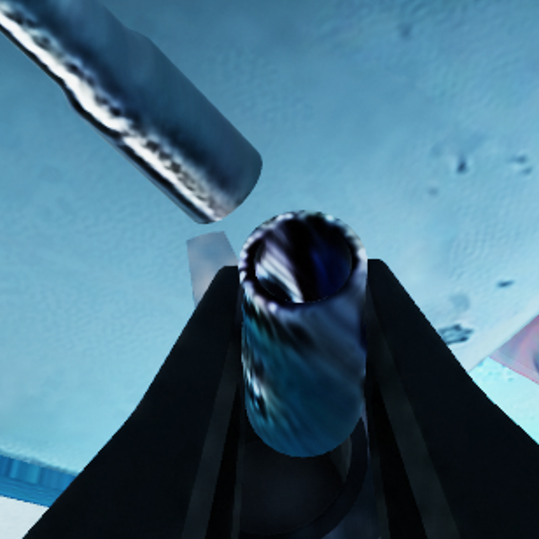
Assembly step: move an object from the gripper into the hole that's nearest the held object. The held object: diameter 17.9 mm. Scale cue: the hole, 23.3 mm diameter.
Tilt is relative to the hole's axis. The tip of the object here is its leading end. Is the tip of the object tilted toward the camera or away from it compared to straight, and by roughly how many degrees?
Away from the camera, 4°
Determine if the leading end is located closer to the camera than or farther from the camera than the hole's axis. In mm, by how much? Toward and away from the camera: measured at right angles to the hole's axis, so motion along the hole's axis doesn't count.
6 mm farther
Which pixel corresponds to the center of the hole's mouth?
(272, 446)
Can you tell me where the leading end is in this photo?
(304, 396)
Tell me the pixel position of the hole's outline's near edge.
(272, 535)
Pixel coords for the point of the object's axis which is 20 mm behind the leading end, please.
(303, 317)
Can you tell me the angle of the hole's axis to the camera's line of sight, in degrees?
30
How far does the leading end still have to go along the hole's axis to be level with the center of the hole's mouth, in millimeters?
3 mm
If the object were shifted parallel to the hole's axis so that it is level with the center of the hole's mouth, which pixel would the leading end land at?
(304, 407)
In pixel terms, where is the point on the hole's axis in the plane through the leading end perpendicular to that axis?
(271, 435)
